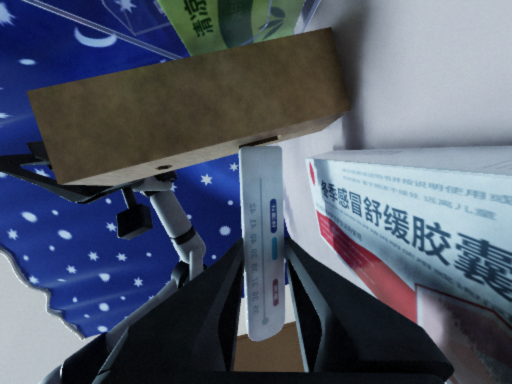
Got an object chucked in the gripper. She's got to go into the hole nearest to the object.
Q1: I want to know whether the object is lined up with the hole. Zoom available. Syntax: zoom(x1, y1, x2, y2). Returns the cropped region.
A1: zoom(170, 100, 360, 290)
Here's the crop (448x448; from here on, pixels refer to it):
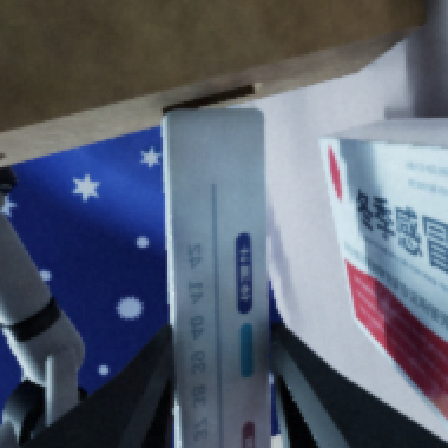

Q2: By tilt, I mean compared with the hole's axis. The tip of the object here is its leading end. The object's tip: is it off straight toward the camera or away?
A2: Toward, by 2.3°.

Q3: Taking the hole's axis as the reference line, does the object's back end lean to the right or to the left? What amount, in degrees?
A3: Left, 14.0°

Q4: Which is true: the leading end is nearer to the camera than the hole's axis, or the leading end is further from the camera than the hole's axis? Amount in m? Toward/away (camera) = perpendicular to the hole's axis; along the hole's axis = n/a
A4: Can't tell exactly from this view: probably between 0.0080 m nearer and 0.0040 m further. I'd look again from closer, or from another side.

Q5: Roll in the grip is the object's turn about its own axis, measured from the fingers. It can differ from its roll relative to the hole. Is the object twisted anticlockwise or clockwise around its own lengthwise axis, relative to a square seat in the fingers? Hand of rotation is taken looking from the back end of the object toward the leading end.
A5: Clockwise

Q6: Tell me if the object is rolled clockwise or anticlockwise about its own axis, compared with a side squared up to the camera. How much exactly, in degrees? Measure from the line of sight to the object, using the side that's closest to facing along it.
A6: Clockwise, 19.0°

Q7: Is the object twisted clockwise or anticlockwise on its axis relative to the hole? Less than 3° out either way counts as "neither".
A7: Clockwise

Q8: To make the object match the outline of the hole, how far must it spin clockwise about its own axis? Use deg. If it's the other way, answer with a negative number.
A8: -11.5

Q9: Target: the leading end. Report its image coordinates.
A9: (213, 109)

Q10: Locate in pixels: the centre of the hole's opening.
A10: (211, 100)

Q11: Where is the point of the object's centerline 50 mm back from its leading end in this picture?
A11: (218, 280)

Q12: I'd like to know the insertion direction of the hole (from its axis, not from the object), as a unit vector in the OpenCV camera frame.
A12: [-0.27, -0.96, -0.04]

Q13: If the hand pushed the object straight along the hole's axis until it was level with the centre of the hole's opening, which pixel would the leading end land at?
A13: (210, 97)

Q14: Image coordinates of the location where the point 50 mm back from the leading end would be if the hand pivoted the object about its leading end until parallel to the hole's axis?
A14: (259, 276)

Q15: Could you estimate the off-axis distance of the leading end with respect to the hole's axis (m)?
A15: 0.0034 m

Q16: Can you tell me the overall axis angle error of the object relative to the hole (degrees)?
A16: 14.2°
